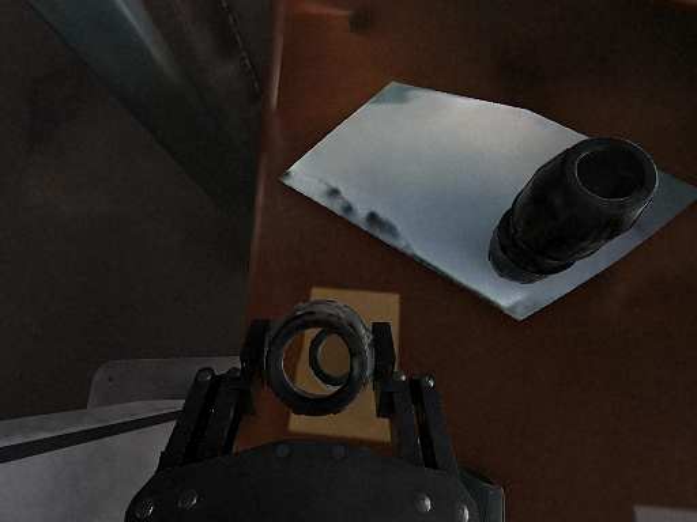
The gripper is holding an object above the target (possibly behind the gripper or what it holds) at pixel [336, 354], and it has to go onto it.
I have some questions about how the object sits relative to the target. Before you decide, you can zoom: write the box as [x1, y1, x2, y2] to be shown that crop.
[260, 280, 410, 430]
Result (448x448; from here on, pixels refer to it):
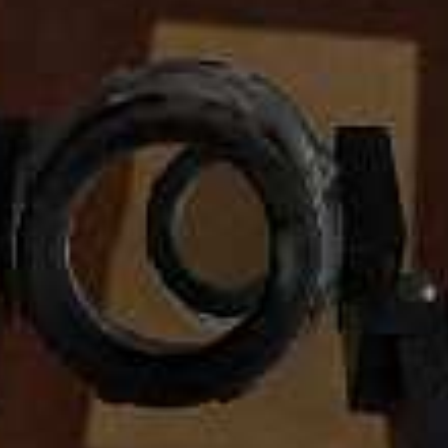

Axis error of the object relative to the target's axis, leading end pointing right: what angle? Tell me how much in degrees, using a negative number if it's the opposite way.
-9

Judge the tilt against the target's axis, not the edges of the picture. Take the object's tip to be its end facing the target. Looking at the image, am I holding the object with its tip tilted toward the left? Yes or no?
Yes

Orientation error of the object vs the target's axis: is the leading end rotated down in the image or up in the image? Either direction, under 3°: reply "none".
Up

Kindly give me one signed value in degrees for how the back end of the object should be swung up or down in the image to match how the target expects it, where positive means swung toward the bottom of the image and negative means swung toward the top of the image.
-8°

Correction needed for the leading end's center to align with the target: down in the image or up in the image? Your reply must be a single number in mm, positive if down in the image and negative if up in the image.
+0.8

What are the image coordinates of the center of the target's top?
(230, 223)

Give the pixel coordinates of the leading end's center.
(187, 209)

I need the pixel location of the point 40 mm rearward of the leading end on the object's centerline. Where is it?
(171, 242)

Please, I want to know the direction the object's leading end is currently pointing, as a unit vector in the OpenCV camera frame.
[-0.03, 0.16, 0.99]

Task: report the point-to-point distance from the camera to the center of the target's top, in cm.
20.5 cm

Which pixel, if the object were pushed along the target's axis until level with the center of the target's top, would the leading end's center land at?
(230, 219)

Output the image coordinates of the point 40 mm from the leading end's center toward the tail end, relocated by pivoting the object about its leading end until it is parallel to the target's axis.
(118, 194)

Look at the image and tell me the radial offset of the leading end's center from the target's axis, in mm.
0.8 mm
